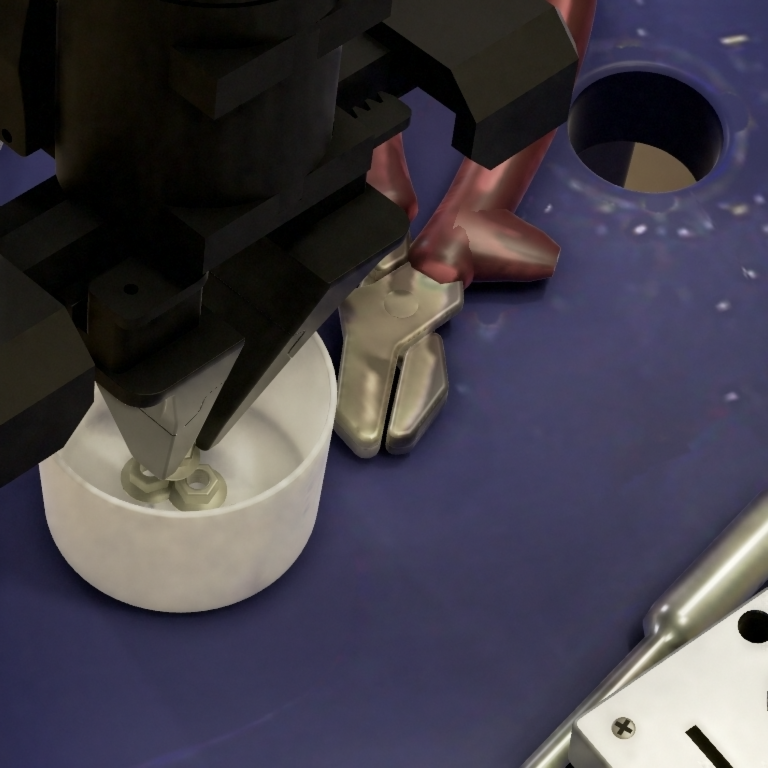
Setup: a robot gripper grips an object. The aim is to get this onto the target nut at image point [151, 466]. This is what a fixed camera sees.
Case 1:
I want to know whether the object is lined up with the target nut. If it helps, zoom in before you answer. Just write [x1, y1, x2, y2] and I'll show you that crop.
[110, 410, 230, 530]
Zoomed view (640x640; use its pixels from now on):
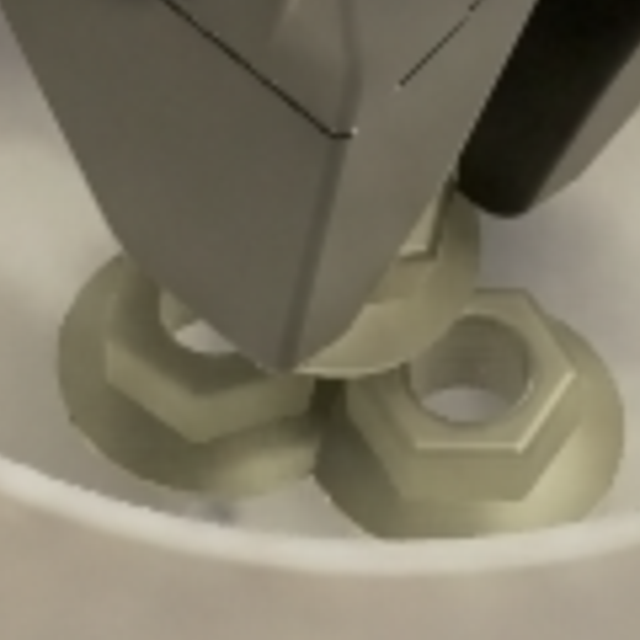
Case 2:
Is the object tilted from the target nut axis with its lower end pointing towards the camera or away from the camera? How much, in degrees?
5 degrees away
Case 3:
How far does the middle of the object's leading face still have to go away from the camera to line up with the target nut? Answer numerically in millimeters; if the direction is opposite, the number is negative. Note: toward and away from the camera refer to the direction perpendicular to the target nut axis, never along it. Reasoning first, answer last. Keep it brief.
Lower end at (320,235), target nut at (218,299)
Gap along the axis ≈ 4.3 mm
Pushed straight on, it lands at (318,289)
Its miss has a component of 12.4 px away from the camera
Scale that way ≈ 19.24 px/mm
Offset = 12.4 / 19.24 = 0.6 mm
So: -0.6
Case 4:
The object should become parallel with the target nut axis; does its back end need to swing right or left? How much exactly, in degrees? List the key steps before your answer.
Lower end at (320,235)
10 mm back along its center line: (378,125)
If it were straight, that would be at (324,105)
The difference has a component of 54.7 px right
At about 23.47 px/mm, that's 54.7 / 23.47 = 2.3 mm
Its back end leans asin(2.3 / 10) = 13° that way, so its lower end points left
So: 13 degrees left
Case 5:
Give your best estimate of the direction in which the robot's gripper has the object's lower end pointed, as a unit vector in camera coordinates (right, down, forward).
[-0.31, 0.49, 0.82]
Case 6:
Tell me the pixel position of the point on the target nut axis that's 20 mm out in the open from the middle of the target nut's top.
(224,40)
